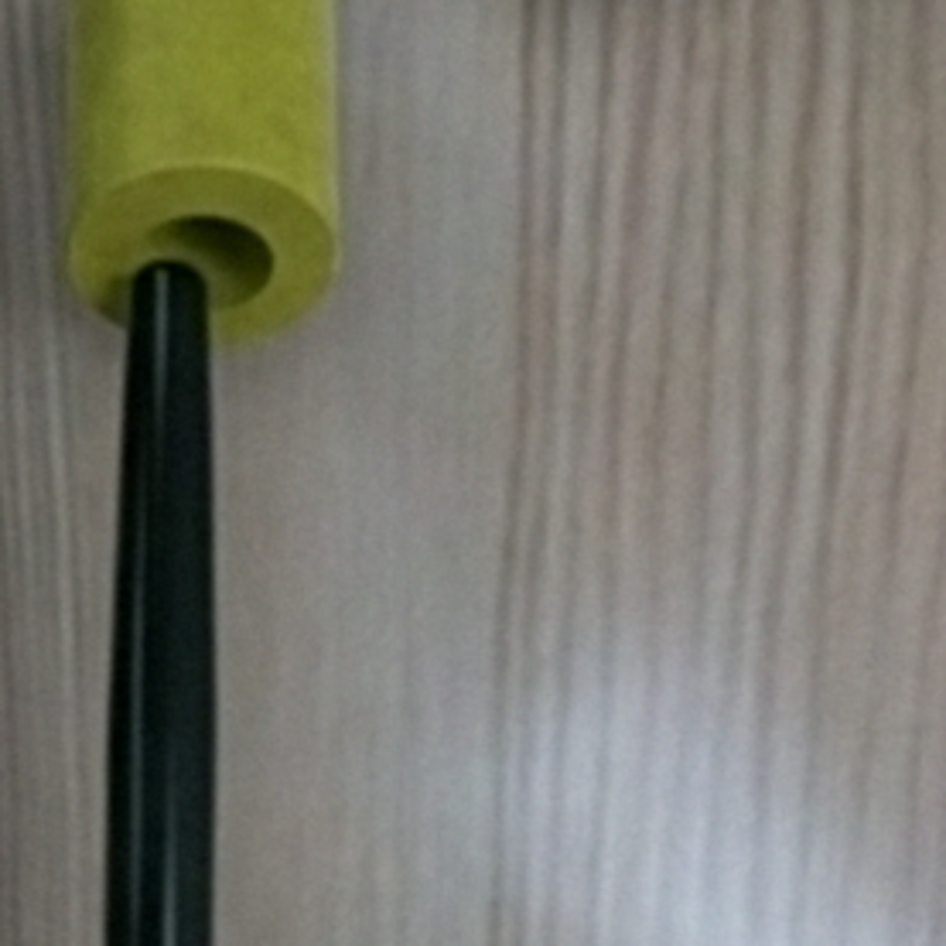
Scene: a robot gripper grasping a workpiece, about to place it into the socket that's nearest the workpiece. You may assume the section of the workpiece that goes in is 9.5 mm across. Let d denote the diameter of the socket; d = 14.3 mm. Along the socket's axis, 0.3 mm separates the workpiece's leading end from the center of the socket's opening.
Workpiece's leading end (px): [169, 267]
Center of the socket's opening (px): [202, 266]
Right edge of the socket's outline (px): [274, 267]
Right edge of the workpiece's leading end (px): [208, 268]
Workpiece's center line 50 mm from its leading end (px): [161, 774]
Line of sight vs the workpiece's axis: 65°
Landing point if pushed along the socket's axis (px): [169, 264]
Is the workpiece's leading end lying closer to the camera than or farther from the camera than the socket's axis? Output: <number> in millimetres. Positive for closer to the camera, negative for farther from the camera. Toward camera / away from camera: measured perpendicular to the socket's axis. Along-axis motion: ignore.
0.1
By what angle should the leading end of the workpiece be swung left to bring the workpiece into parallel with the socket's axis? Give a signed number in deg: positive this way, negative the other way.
1
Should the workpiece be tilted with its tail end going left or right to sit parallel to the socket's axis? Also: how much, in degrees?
Right, 1°
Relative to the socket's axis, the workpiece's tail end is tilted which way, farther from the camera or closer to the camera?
Farther
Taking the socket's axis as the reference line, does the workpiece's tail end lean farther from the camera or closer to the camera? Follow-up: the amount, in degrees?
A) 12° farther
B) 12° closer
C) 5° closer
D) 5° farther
A
